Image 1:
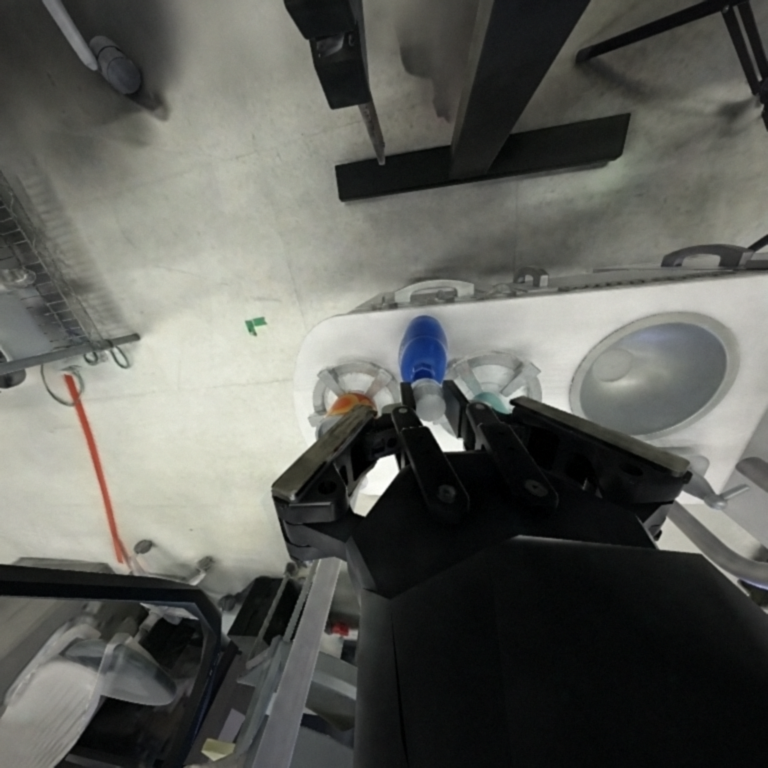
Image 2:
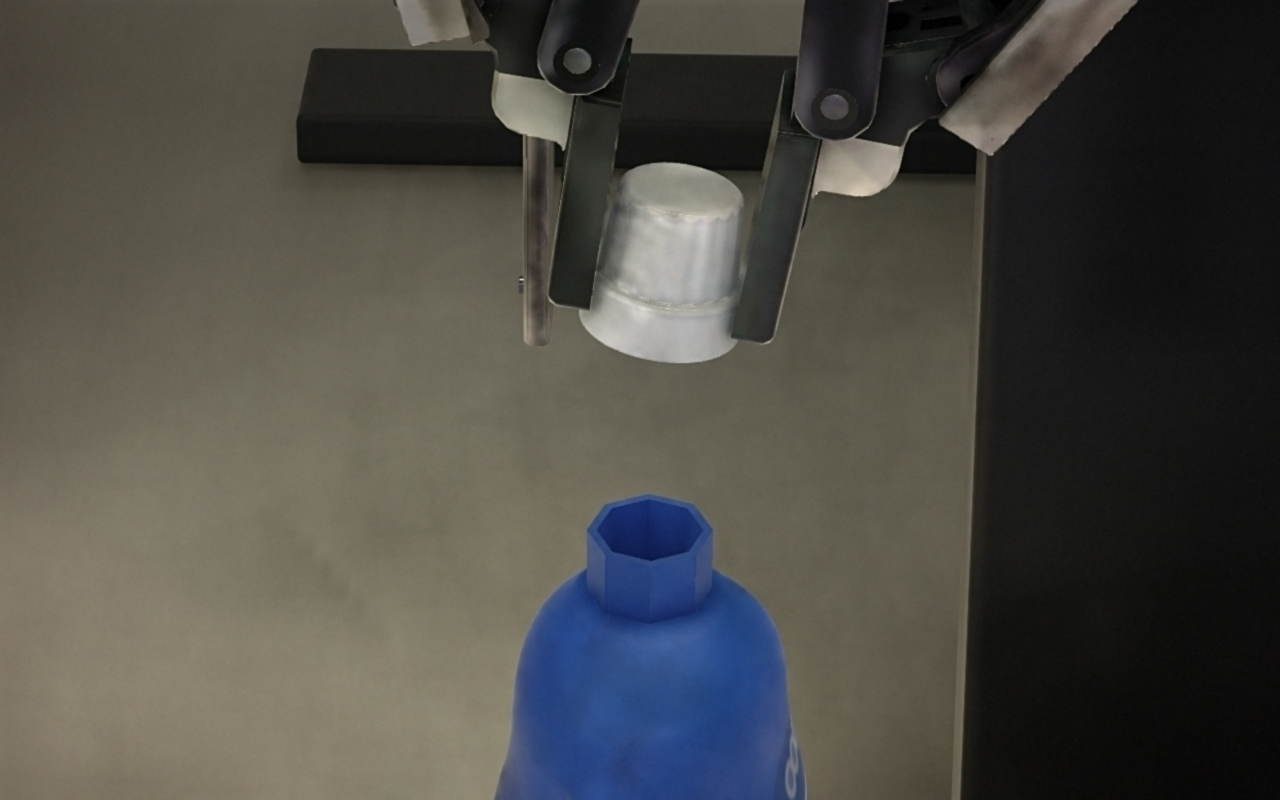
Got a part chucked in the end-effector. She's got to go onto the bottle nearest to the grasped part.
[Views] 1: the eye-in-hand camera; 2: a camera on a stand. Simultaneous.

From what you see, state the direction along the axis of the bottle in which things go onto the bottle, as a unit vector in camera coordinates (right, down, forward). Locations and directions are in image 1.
[0.14, -0.41, 0.90]

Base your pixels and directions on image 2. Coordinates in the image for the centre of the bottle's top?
[649, 529]

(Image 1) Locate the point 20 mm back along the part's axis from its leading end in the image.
[429, 406]

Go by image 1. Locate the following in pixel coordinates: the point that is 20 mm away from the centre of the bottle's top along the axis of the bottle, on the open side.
[423, 388]

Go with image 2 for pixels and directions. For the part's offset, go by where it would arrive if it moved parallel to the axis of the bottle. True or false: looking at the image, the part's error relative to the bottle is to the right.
True

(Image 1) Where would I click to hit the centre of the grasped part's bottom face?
[424, 394]

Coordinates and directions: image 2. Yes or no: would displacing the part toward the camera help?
Yes

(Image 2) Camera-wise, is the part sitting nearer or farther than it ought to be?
farther

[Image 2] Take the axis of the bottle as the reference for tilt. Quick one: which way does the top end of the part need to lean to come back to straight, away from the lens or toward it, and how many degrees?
Toward the lens, 4°

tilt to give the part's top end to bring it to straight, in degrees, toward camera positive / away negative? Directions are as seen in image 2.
+4°

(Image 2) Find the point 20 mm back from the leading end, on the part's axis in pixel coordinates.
[679, 209]

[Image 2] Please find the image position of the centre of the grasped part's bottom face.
[658, 325]

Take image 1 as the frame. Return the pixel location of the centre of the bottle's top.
[423, 378]

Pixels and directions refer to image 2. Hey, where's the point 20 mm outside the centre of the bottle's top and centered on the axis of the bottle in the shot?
[649, 422]

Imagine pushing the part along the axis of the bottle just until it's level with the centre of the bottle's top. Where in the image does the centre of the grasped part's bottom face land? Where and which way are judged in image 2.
[658, 519]

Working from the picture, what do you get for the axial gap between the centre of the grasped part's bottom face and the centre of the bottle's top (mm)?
35.9 mm

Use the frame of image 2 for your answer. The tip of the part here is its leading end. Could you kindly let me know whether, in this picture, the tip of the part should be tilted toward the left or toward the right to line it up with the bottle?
The tip should be tilted toward the right.

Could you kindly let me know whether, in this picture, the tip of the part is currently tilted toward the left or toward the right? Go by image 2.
The tip is tilted toward the left.

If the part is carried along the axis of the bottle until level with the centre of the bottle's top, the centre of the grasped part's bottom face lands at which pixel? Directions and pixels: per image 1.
[424, 375]
